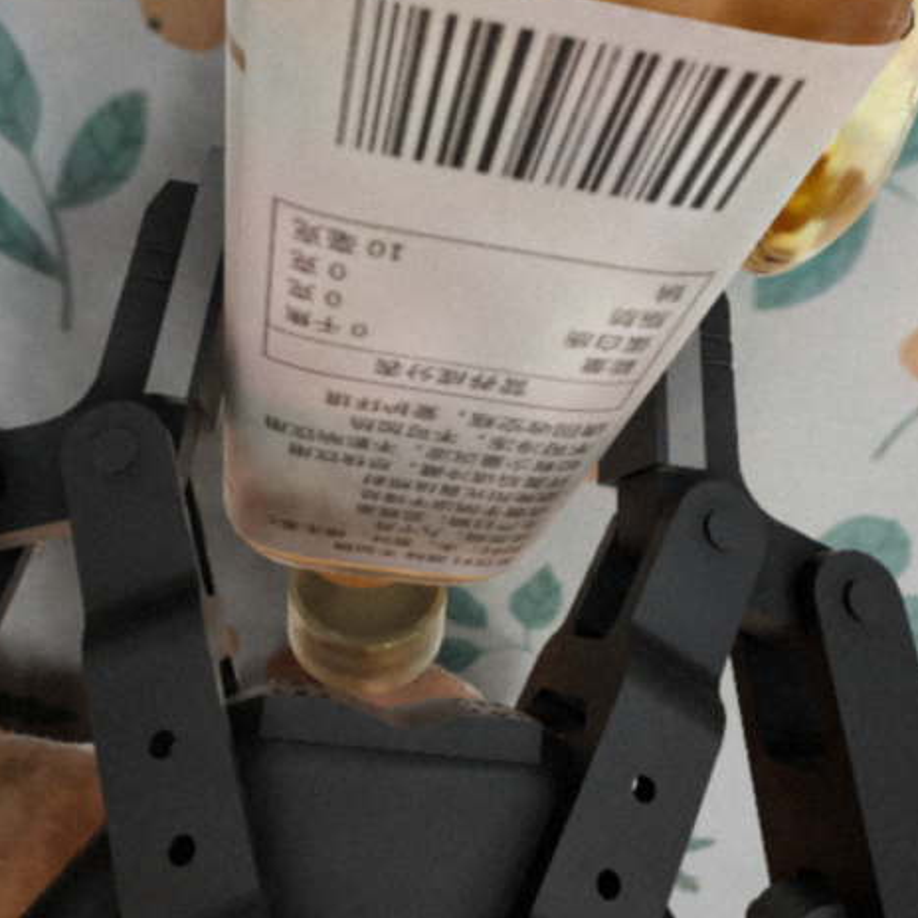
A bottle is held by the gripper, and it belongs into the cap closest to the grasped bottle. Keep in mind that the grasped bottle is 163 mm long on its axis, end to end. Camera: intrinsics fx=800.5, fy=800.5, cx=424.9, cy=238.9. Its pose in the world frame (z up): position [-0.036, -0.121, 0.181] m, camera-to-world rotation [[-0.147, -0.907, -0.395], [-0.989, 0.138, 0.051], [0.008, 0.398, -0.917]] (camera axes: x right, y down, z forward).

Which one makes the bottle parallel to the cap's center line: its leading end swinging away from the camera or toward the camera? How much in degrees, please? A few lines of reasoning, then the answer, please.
If it were straight, the bottle would be seen about 48° from end-on
It's seen about 25° from end-on
Its tail end leans 48 - 25 = 23° toward the camera, so its leading end points away from the camera
=> 23° toward
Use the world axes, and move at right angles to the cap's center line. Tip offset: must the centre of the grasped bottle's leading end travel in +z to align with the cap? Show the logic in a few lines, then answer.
Move right ≈ 2.2 mm, along [-0.21, -0.98, -0.03]
Move away from the camera ≈ 1.2 mm, along [0.01, 0.02, -1.00]
z: 2.2 × -0.03 + 1.2 × -1.0 = -1.3 mm
=> no
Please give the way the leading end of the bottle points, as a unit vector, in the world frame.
[-0.86, 0.31, -0.40]
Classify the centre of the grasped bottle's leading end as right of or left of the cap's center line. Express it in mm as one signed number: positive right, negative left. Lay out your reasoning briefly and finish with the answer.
Leading end at (362, 512), cap at (368, 576)
Gap along the axis ≈ 21.7 mm
Pushed straight in, it lands at (359, 580)
Its miss has a component of 8.8 px left
Scale that way ≈ 3.99 px/mm
Offset = 8.8 / 3.99 = 2.2 mm
=> -2.2
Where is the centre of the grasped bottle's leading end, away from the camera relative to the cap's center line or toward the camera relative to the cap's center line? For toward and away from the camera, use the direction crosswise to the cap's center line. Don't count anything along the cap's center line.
toward
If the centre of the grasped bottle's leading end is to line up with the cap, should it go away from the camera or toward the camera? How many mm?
1.2 mm away
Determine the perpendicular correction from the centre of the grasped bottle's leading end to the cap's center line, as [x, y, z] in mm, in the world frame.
[-0.5, -2.1, -1.3]
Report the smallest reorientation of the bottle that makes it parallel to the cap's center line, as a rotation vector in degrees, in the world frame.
[5, 23, 7]
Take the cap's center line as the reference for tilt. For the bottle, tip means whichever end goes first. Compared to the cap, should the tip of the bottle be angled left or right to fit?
Right.
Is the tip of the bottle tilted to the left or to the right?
The tip is tilted to the left.
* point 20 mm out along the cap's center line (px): (371, 515)
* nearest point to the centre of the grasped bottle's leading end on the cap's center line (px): (372, 509)
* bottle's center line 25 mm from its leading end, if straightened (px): (366, 427)
